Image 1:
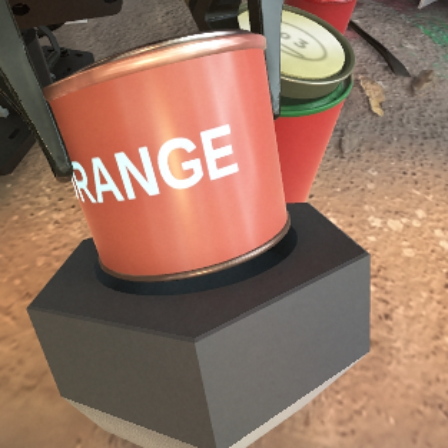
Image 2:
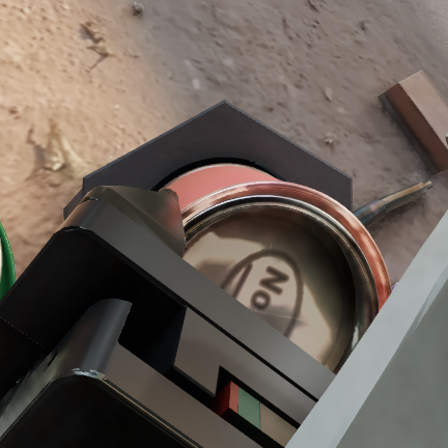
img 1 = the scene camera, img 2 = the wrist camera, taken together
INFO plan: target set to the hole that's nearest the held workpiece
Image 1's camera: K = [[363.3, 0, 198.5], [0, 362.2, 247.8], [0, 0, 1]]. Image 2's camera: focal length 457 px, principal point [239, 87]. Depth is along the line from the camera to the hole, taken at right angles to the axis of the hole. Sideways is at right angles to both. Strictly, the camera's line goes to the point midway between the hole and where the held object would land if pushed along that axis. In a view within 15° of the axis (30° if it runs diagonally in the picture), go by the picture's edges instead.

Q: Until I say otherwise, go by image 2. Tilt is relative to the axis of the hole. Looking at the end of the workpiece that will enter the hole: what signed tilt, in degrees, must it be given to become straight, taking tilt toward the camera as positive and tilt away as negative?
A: -3°
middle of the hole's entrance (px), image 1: [193, 244]
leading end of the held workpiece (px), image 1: [193, 234]
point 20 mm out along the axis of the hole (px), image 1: [185, 199]
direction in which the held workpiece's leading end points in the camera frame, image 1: [0.22, 0.90, 0.38]
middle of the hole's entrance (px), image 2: [222, 258]
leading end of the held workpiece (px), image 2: [222, 260]
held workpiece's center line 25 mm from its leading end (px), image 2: [233, 280]
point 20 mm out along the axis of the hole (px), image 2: [228, 271]
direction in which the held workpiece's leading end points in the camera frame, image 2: [-0.19, 0.08, 0.98]
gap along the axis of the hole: 4 mm
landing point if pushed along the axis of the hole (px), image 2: [221, 258]
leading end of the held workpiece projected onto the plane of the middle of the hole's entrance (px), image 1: [194, 244]
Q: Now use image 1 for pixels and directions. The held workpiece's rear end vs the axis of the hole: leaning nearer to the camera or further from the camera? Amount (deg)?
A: 1 degree nearer
